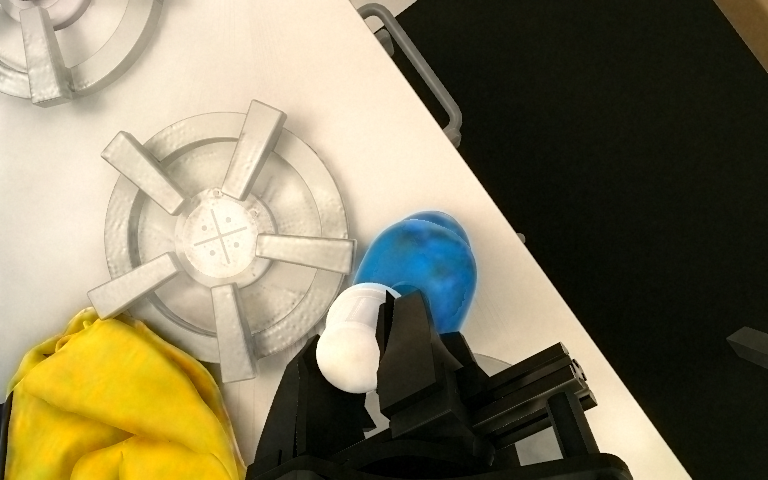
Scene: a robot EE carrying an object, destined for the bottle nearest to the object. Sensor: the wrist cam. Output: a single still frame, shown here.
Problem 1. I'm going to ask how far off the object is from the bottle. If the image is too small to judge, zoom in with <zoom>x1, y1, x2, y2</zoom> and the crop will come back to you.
<zoom>260, 170, 470, 380</zoom>
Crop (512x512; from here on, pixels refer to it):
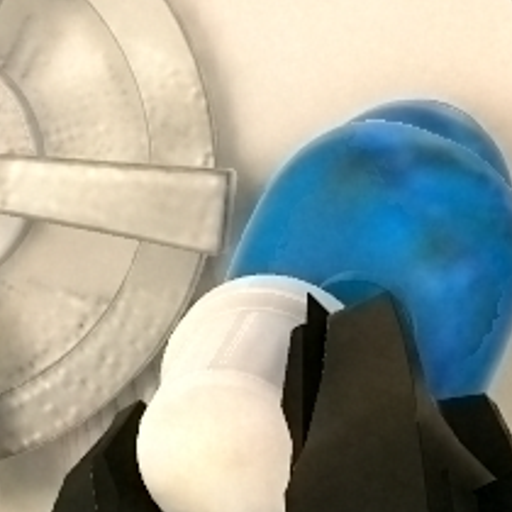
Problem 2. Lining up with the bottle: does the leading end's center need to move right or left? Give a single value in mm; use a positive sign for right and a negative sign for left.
9
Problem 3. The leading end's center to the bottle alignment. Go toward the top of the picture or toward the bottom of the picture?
up
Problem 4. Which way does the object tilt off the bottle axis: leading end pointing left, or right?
right
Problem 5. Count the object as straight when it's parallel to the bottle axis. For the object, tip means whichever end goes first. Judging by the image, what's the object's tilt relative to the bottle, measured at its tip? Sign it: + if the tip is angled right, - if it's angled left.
6°
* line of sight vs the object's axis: 26 deg
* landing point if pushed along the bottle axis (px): (283, 360)
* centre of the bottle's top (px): (353, 340)
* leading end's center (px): (274, 373)
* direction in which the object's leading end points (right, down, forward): [0.20, -0.25, 0.95]
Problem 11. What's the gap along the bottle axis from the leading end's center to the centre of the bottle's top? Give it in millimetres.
Can't tell exactly when looking along the axis: probably 3 to 21 mm. A side view would help.
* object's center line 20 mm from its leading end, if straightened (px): (251, 406)
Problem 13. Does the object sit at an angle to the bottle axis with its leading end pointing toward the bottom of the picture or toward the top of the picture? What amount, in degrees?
up, 13 deg
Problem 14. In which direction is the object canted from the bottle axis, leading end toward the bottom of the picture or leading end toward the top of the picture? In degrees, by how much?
up, 13 deg
